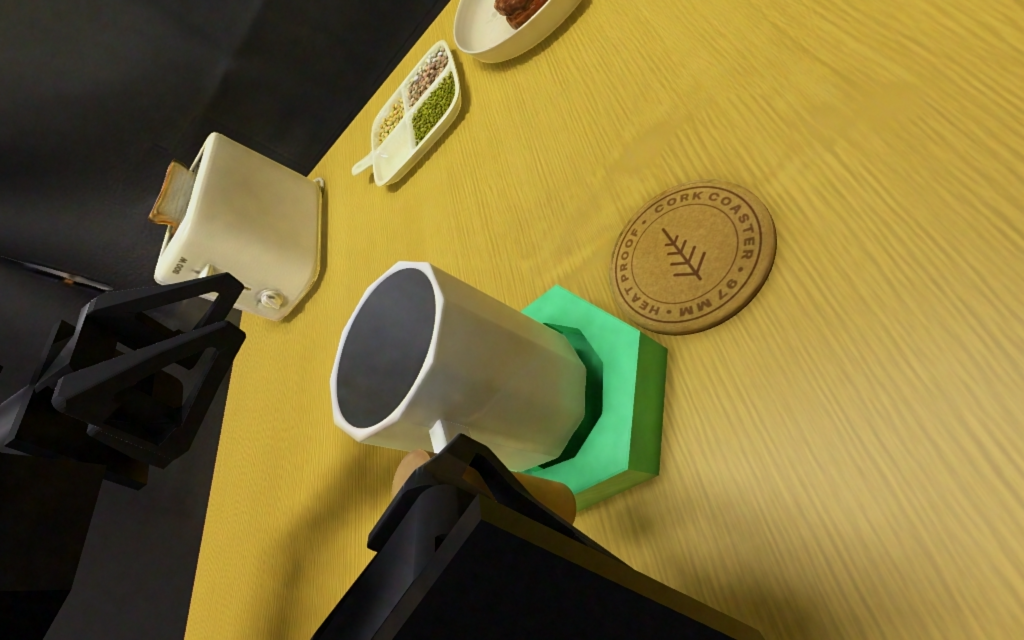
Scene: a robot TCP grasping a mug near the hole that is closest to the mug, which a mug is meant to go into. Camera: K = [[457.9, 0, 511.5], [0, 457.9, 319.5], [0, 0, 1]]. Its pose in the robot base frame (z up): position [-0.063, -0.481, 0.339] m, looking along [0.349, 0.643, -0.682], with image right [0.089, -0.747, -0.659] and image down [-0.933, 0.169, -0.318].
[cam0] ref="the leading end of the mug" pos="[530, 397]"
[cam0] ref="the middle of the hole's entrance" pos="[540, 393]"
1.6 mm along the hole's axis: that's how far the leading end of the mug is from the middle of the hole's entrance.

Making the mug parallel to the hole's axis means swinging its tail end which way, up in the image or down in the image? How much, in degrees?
Down, 1°
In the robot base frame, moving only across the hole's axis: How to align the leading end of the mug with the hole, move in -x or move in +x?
+x
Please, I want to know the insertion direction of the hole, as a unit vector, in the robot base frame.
[0.00, 0.00, -1.00]
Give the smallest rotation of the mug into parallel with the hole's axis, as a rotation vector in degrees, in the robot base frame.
[0, -1, 0]
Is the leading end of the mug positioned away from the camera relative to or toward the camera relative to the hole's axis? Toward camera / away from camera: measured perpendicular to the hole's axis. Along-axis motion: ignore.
Away
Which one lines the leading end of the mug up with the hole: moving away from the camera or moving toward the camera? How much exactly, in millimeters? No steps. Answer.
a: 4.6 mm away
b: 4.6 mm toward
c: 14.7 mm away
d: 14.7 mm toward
b
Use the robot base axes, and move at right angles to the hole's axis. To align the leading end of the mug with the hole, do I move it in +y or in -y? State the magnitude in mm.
-y, 5.7 mm
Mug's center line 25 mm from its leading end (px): [501, 387]
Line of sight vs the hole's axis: 40°
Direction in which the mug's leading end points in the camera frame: [0.66, 0.34, 0.67]
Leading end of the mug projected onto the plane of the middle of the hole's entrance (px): [532, 398]
